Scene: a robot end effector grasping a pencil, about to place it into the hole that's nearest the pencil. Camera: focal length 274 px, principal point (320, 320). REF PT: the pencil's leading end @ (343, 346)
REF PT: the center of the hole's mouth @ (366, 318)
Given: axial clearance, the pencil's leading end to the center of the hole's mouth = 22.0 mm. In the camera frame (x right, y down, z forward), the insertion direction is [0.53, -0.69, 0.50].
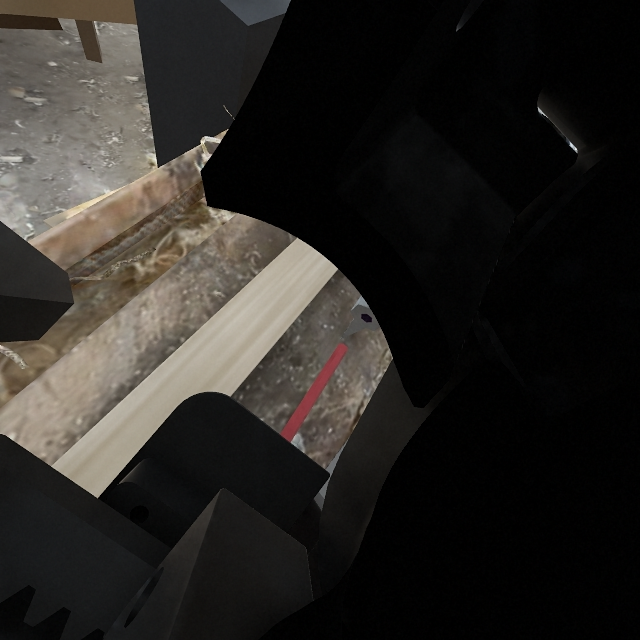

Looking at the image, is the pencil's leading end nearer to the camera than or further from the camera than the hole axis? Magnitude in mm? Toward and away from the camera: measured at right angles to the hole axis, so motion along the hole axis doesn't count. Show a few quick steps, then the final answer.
Leading end at (343, 346), hole at (366, 318)
Gap along the axis ≈ 22.0 mm
Pushed straight in, it lands at (361, 319)
Its miss has a component of 3.6 px further from the camera
Scale that way ≈ 1.01 px/mm
Offset = 3.6 / 1.01 = 3.6 mm
Answer: 3.6 mm further
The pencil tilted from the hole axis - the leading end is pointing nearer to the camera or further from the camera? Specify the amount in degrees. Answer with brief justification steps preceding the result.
If it were straight, the pencil would be seen about 62° from end-on
It's seen about 61° from end-on
Its tail end leans 62 - 61 = 1° nearer to the camera, so its leading end points further from the camera
Answer: 1° further
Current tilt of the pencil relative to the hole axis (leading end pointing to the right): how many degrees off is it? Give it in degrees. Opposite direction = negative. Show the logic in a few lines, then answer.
Leading end at (343, 346)
50 mm back along its center line: (291, 428)
If it were straight, that would be at (289, 428)
The difference has a component of 1.6 px to the right
At about 2.23 px/mm, that's 1.6 / 2.23 = 0.7 mm
Its tail end leans asin(0.7 / 50) = 1° that way, so its leading end points to the left
Answer: -1
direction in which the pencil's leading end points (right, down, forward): [0.51, -0.69, 0.51]
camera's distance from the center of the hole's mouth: 15.9 cm
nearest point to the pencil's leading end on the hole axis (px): (348, 346)
